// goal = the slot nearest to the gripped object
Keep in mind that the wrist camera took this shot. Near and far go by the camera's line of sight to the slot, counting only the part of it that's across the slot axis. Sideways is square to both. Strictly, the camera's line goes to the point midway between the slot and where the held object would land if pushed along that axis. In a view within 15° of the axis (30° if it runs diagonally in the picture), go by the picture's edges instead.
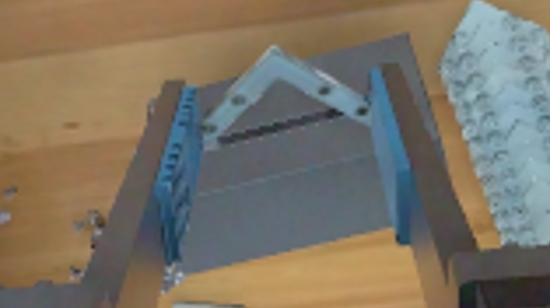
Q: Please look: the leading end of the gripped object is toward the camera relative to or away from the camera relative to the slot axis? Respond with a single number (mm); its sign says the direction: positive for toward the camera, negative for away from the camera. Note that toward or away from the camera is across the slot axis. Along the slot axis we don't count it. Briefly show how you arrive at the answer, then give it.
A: Leading end at [288, 135], slot at [290, 123]
Gap along the axis ≈ 19.9 mm
Pushed straight in, it lands at [306, 173]
Its miss has a component of 51.6 px toward the camera
Scale that way ≈ 2.43 px/mm
Offset = 51.6 / 2.43 = 21.2 mm
So: 21.2
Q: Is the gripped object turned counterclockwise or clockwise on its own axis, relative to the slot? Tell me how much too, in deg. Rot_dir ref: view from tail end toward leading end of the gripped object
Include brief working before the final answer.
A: Across its leading end, its midline runs from [203, 145] to [374, 125]
Matched to the slot, that would run from [203, 146] to [373, 124]
So it's rolled about 1° clockwise
So: Clockwise, 1°
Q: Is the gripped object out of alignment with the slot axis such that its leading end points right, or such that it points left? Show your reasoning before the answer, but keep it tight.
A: Leading end at [288, 135]
30 mm back along its center line: [275, 60]
If it were straight, that would be at [257, 67]
The difference has a component of 19.8 px right
At about 3.77 px/mm, that's 19.8 / 3.77 = 5.3 mm
Its tail end leans asin(5.3 / 30) = 10° that way, so its leading end points left
So: Left
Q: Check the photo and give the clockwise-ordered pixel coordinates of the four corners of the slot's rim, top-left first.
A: [216, 137], [365, 99], [368, 109], [215, 147]
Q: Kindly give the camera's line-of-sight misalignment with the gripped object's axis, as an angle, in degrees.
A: 41°
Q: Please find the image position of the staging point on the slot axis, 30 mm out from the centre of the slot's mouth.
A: [263, 65]
